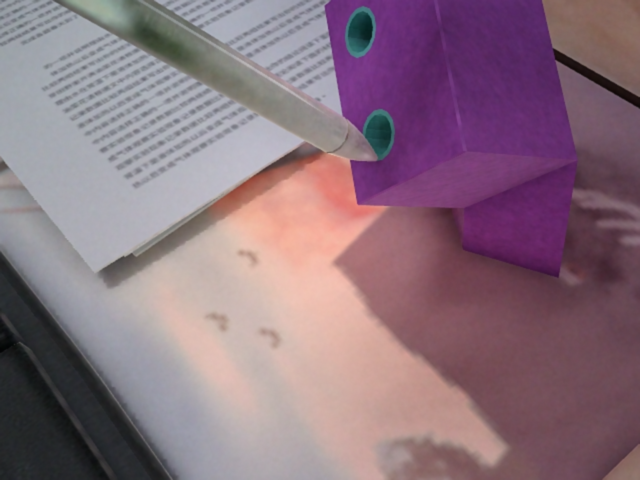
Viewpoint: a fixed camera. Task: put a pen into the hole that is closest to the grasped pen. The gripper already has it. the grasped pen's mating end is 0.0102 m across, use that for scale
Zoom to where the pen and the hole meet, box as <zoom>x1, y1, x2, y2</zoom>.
<zoom>240, 40, 490, 290</zoom>
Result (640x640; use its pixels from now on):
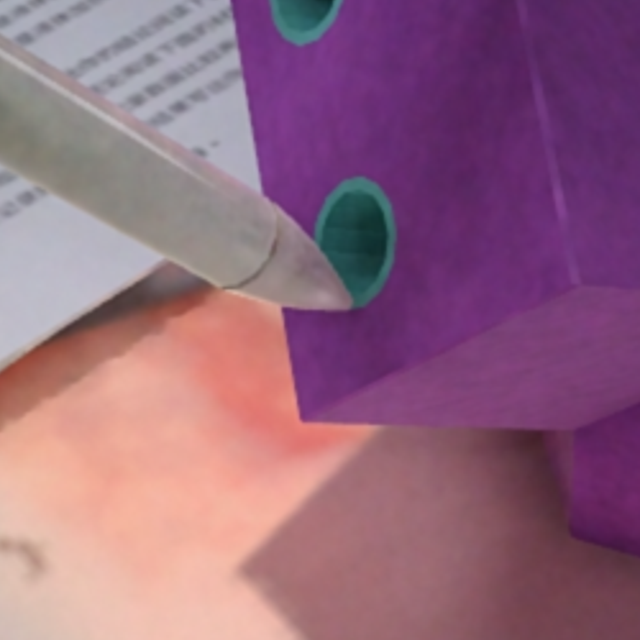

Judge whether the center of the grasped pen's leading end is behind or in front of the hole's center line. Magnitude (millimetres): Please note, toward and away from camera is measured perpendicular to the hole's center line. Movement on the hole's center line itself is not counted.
in front, 6.6 mm

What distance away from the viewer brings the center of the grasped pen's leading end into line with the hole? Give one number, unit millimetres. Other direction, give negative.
6.6

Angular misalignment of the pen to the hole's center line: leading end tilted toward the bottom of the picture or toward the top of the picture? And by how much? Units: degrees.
down, 18.3°

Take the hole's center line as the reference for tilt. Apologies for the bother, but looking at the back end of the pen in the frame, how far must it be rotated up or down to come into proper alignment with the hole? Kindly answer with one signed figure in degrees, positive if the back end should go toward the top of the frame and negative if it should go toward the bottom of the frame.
-18.3°

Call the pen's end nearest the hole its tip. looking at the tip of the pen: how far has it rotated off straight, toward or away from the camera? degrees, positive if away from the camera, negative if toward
+10.3°

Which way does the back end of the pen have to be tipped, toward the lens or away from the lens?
Away from the lens

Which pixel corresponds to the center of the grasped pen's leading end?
(347, 303)

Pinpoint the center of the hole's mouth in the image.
(353, 243)

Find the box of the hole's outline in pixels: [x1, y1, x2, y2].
[320, 190, 387, 296]

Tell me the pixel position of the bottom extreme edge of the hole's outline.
(348, 297)

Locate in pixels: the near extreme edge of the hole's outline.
(387, 245)

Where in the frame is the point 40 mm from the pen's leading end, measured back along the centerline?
(87, 151)

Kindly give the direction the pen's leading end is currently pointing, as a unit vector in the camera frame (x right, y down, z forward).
[0.65, 0.29, 0.71]

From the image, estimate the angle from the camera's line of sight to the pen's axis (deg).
44.2°

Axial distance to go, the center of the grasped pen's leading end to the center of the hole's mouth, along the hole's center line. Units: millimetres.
5.4 mm

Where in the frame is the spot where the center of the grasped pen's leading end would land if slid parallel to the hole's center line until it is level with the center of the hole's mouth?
(386, 306)
